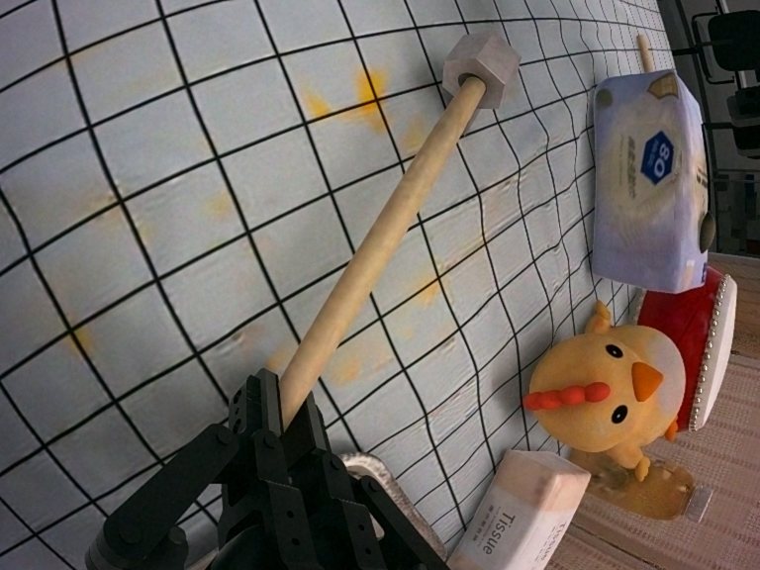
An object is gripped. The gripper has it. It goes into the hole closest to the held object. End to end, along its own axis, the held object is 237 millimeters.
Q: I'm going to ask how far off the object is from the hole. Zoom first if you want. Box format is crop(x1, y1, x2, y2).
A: crop(430, 40, 530, 140)
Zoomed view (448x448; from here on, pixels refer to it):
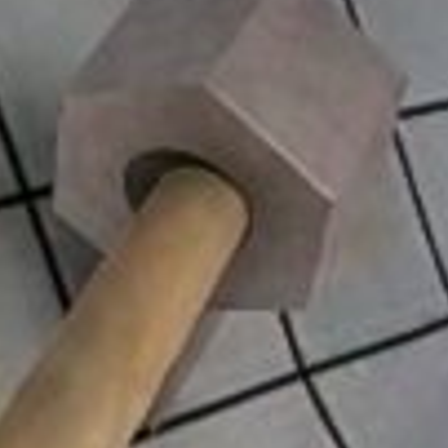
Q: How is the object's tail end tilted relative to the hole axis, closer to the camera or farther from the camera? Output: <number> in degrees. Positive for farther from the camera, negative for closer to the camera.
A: 2
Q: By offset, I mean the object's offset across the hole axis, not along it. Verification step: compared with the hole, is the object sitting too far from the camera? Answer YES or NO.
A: NO
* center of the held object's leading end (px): (206, 198)
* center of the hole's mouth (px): (186, 204)
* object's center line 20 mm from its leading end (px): (140, 303)
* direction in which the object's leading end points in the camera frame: [0.50, -0.85, 0.18]
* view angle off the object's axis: 48 degrees
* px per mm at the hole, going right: 8.2
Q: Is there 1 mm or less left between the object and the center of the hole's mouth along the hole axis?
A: yes
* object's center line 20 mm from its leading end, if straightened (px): (140, 299)
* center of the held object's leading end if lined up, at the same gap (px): (185, 205)
